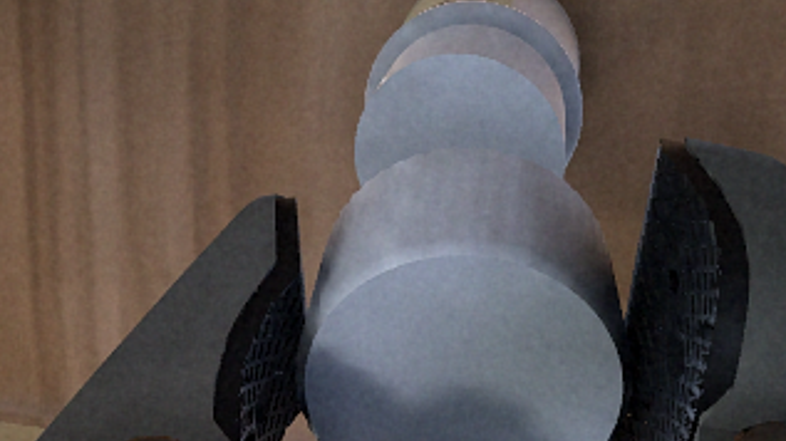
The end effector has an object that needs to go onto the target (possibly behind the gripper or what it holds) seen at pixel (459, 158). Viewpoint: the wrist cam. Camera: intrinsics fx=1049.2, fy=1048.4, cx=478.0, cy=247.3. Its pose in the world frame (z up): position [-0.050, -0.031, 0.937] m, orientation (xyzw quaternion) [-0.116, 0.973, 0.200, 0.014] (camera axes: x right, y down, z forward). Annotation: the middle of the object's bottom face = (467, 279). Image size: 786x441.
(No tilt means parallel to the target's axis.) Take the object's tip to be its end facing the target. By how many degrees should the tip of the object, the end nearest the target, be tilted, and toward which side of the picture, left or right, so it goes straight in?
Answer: 5° to the right

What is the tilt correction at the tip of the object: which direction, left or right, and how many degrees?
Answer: Right, 5°

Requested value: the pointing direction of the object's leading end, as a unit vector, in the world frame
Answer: [0.09, -0.09, -0.99]

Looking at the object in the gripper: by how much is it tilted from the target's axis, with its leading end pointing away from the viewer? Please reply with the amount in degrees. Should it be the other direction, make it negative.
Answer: -5

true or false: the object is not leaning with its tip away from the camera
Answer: true

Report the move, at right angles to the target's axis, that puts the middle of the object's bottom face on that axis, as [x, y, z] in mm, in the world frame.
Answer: [5.0, -5.4, 0.0]

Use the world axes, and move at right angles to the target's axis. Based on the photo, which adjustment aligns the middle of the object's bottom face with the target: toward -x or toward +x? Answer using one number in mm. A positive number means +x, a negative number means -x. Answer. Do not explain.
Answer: 5

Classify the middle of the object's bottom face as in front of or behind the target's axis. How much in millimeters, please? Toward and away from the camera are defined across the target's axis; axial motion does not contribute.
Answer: Behind, 5 mm

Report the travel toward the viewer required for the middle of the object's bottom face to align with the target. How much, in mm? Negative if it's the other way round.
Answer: 5

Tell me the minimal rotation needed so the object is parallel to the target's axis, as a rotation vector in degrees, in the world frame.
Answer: [5, 5, 0]

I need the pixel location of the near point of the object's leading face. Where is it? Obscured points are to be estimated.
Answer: (501, 150)

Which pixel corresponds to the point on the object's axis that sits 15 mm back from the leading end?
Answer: (465, 346)

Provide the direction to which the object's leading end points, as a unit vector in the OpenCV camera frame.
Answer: [0.01, -0.48, 0.88]

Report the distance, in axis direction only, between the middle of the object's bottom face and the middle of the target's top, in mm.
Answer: 30 mm

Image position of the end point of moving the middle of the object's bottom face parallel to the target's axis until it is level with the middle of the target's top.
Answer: (483, 199)
